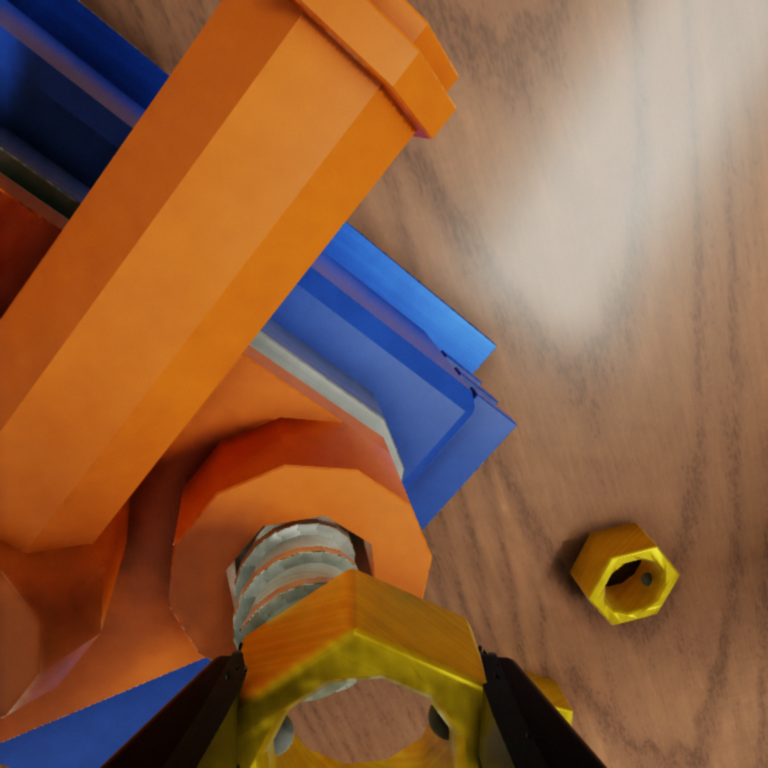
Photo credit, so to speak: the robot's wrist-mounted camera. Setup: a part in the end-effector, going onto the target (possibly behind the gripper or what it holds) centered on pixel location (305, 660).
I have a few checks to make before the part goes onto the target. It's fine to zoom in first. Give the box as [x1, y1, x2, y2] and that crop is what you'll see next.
[190, 398, 560, 768]
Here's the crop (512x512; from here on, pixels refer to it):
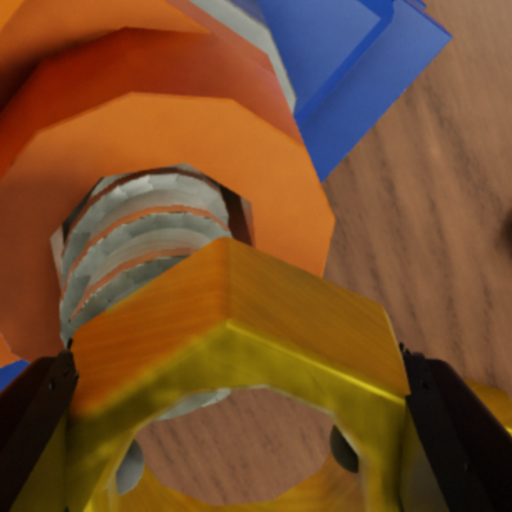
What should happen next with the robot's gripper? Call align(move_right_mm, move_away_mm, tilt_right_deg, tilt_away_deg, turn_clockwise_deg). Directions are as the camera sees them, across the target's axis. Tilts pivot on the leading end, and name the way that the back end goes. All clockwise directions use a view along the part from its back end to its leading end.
align(-6.7, -0.8, 6, 12, 0)
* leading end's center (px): x=235, y=398
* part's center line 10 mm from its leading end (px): x=237, y=467
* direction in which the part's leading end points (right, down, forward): [-0.05, -0.17, 0.98]
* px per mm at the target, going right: 10.1
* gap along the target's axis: 5.8 mm
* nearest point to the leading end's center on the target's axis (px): x=164, y=406
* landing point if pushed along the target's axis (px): x=227, y=355
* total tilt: 14°
